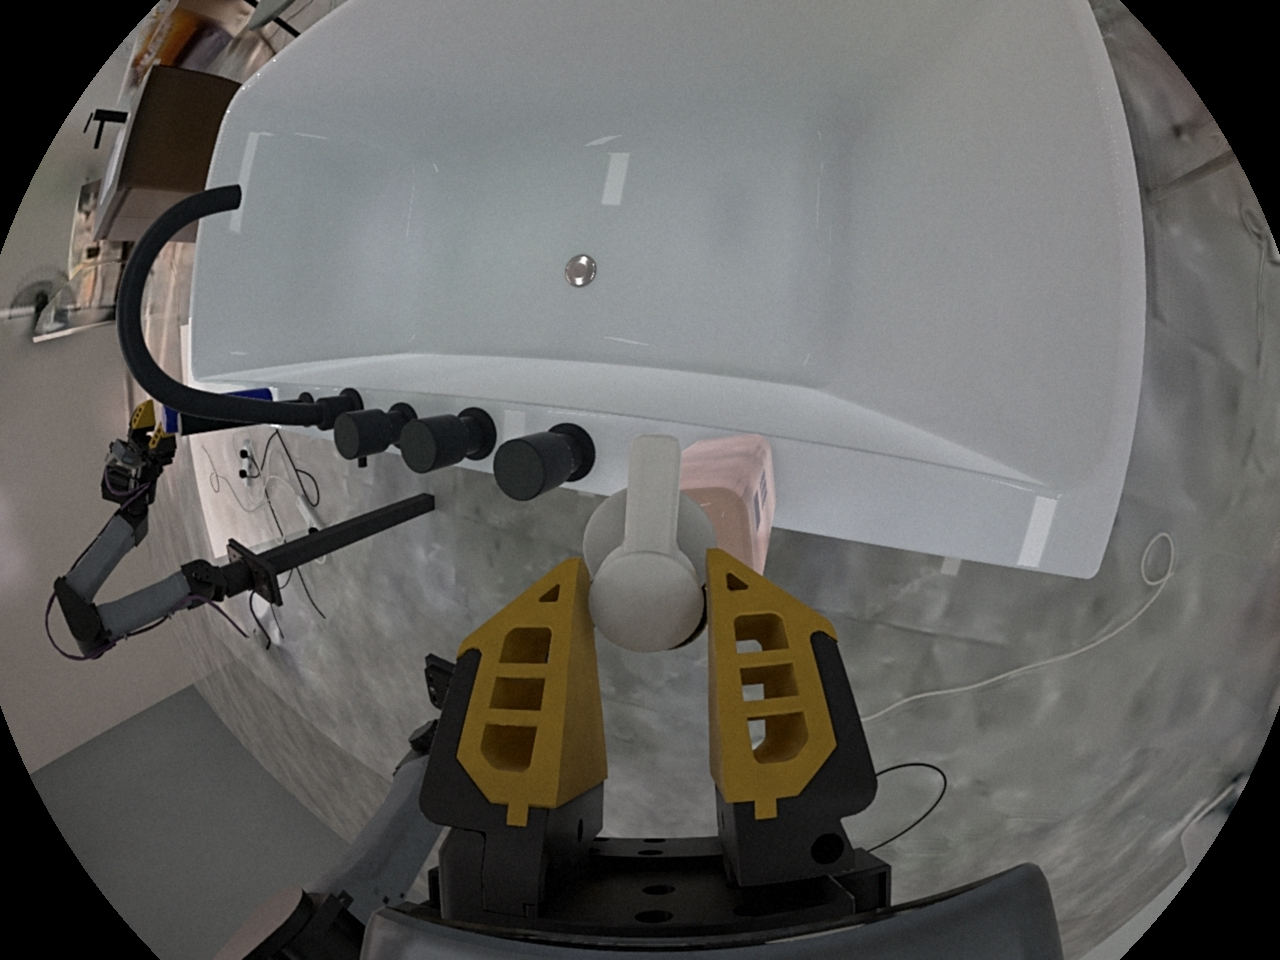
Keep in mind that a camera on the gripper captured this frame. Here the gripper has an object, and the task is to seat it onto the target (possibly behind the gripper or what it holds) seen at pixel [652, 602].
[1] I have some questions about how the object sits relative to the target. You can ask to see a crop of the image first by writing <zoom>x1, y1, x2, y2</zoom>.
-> <zoom>490, 320, 850, 680</zoom>
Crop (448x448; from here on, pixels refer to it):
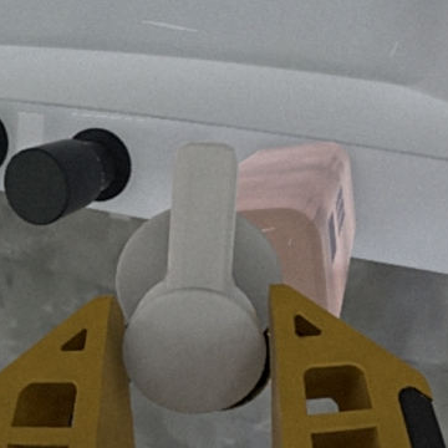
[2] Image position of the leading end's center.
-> [199, 284]
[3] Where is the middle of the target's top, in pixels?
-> [202, 351]
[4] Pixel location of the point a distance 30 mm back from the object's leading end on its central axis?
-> [195, 337]
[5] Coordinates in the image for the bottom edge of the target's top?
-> [201, 411]
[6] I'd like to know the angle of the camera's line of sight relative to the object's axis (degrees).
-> 22 degrees
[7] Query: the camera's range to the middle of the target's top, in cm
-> 16.4 cm
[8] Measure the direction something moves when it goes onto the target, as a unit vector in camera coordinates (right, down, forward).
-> [0.32, -0.22, 0.92]
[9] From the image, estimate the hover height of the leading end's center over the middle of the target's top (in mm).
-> 8.0 mm
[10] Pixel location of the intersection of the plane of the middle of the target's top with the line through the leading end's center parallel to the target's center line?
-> [208, 273]
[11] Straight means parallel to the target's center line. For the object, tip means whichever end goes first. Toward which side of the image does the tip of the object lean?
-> Left
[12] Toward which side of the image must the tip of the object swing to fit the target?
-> Right
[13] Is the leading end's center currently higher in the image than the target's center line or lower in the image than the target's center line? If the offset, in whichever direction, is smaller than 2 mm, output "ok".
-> higher
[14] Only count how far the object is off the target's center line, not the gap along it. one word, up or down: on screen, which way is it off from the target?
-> up
